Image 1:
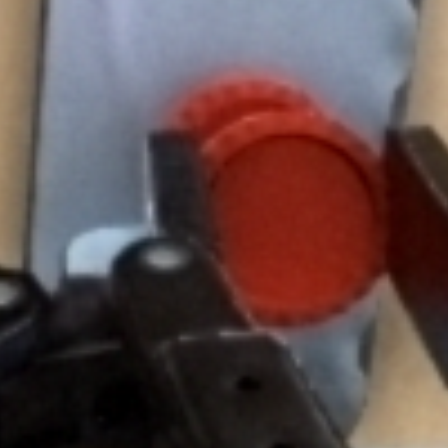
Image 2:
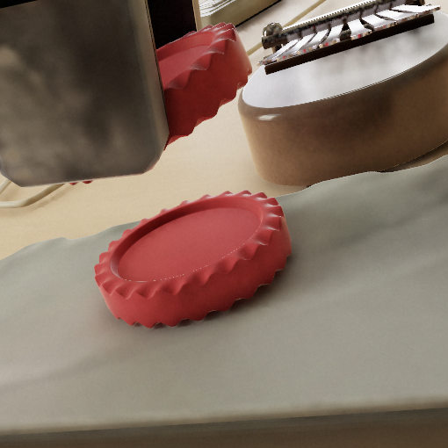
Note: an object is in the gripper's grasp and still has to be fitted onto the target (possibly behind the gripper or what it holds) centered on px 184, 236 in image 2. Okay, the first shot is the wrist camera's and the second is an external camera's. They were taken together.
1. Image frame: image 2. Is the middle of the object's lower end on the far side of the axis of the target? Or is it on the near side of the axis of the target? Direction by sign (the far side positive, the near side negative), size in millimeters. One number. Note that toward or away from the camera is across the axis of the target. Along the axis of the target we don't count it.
1
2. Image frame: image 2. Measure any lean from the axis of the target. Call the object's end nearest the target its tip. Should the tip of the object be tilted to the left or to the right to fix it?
The tip should be tilted to the left.
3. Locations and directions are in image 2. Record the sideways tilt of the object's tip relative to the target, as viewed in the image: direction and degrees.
Right, 9°
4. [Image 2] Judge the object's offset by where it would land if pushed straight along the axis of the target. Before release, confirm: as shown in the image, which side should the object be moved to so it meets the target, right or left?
Left
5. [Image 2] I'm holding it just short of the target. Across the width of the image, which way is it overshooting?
To the right.
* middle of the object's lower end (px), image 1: (281, 215)
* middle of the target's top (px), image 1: (251, 176)
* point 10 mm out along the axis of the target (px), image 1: (263, 192)
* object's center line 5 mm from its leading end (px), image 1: (287, 220)
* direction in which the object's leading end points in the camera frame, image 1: [0.02, -0.09, 1.00]
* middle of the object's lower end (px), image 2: (153, 122)
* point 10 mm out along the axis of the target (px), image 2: (163, 179)
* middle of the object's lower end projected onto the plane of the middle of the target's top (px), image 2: (193, 231)
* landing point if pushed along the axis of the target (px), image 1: (257, 184)
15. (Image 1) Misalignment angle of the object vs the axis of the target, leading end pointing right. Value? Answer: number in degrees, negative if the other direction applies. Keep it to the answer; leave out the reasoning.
3
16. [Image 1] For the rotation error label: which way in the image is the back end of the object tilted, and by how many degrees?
Left, 3°
